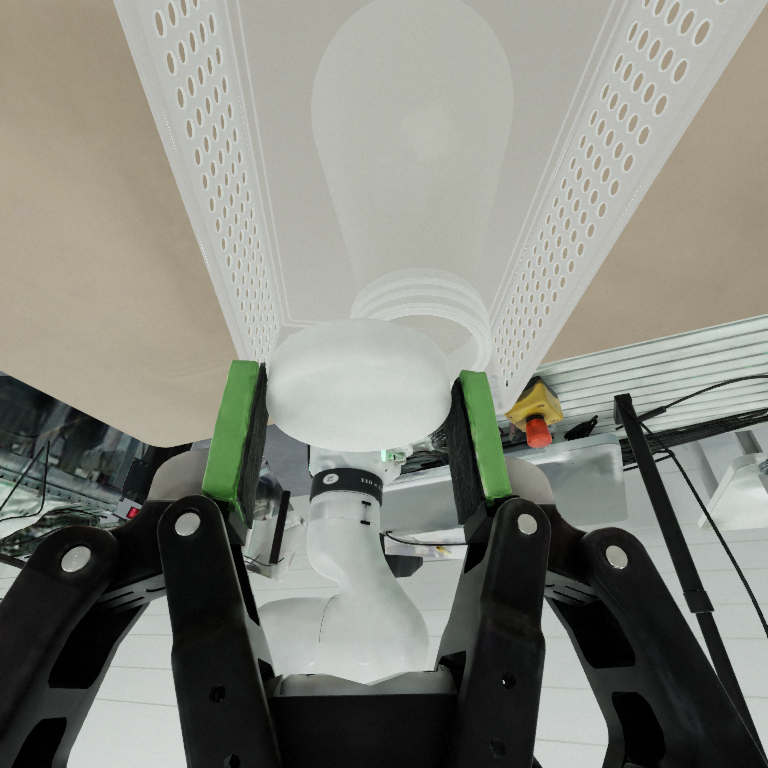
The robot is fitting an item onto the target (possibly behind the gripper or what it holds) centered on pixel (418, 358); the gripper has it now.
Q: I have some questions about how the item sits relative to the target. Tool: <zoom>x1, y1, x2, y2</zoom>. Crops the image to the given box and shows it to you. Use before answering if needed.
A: <zoom>160, 180, 560, 580</zoom>
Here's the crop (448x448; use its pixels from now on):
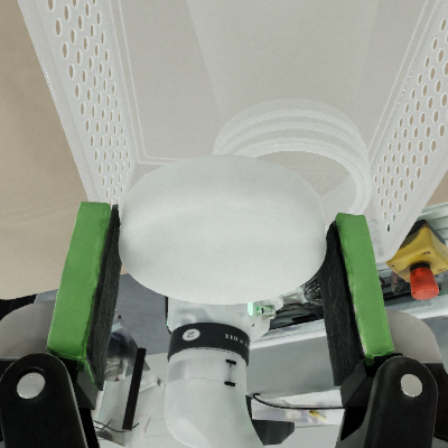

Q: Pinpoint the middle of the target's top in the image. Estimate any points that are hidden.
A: x=289, y=200

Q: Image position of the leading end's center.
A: x=224, y=218

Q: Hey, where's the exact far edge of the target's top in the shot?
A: x=284, y=245

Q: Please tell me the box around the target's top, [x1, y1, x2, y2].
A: [206, 140, 371, 244]

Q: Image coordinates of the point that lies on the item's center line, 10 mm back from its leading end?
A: x=223, y=250

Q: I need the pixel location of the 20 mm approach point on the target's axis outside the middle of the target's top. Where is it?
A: x=291, y=262

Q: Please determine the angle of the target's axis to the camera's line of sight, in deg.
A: 52°

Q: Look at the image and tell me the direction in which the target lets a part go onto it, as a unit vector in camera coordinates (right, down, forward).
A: [0.02, -0.82, 0.57]

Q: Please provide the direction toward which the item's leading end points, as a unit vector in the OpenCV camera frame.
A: [-0.03, -0.84, 0.54]

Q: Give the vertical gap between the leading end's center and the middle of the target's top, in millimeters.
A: 6.7 mm

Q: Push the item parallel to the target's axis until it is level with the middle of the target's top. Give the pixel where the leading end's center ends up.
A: x=225, y=199

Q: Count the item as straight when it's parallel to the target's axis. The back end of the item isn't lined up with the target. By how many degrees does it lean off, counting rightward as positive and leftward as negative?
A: +3°

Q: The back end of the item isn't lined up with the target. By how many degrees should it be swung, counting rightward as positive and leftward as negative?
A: -3°

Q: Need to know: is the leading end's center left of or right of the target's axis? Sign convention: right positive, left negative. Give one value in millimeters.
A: -17.7

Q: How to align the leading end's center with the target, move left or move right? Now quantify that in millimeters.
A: right, 17.7 mm

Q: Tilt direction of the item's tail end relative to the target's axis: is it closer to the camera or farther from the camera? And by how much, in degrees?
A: farther, 2°

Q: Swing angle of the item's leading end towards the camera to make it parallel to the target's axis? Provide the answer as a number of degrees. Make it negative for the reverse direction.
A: -2
